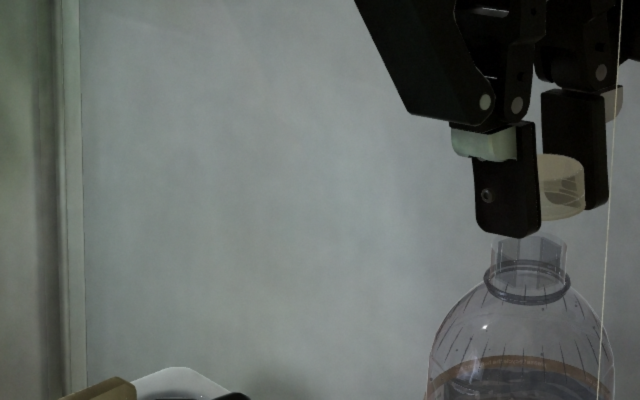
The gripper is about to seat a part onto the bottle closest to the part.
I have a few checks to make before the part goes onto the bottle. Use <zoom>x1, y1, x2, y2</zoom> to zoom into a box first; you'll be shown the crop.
<zoom>450, 120, 610, 280</zoom>
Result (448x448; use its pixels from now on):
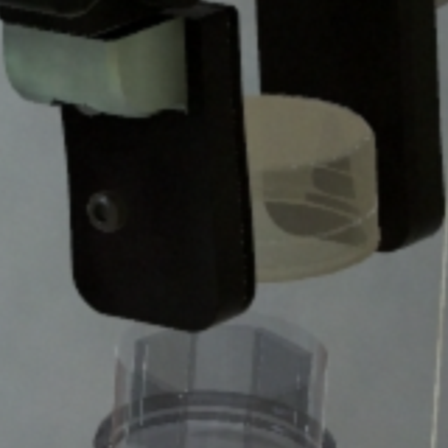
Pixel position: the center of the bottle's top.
(221, 362)
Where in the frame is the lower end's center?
(258, 239)
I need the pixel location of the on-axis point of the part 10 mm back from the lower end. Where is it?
(258, 157)
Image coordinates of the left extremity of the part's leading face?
(137, 239)
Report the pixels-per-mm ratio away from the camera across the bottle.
3.8
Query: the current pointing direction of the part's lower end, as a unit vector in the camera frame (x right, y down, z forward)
[0.04, 0.94, 0.35]
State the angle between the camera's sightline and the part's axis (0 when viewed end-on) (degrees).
69
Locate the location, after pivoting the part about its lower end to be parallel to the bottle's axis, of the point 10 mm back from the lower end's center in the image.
(264, 160)
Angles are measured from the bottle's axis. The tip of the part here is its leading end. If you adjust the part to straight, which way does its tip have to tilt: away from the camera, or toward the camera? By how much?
Away from the camera, 4 degrees
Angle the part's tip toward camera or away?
away
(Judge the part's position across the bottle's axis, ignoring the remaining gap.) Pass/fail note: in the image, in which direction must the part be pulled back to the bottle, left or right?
Left
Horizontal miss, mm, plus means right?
3.3 mm
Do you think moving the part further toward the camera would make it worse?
Yes
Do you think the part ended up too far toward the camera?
Yes
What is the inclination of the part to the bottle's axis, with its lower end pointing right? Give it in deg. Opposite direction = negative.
4
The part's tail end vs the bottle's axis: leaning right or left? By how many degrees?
4° left
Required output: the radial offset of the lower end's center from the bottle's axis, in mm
4.1
